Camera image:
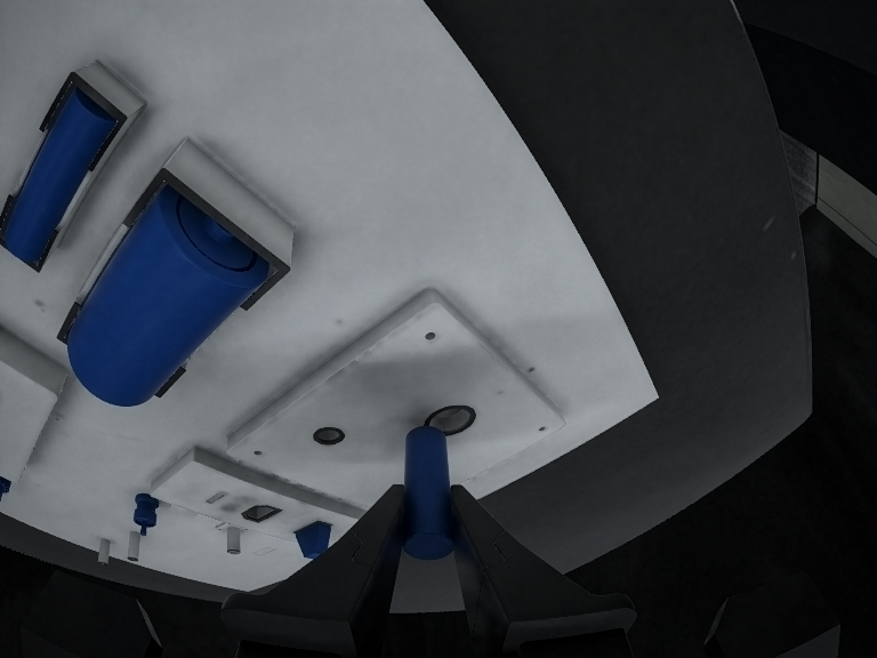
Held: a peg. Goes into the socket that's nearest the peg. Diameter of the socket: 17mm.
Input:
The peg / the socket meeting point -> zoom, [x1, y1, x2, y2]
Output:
[280, 350, 510, 580]
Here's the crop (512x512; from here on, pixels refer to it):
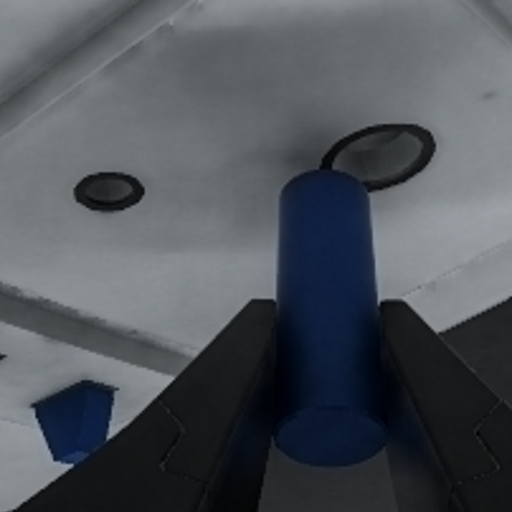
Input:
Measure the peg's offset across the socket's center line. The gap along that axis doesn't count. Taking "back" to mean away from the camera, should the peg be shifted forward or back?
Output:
back
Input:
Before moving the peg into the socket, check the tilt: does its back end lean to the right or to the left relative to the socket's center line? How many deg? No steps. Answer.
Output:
left, 8°
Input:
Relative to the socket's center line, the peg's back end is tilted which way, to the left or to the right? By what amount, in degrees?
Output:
left, 8°
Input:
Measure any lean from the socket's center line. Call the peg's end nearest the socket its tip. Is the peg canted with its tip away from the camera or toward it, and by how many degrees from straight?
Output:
Tip away from the camera, 17°
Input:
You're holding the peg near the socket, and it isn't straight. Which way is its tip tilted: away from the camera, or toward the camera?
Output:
away
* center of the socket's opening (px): (378, 159)
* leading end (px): (324, 201)
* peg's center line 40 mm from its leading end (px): (328, 384)
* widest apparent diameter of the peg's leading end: 91 px
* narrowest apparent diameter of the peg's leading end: 66 px
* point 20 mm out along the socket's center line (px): (404, 252)
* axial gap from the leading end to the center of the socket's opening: 8.4 mm
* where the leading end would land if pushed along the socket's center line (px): (315, 162)
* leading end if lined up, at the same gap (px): (389, 197)
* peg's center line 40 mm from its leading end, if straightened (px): (375, 411)
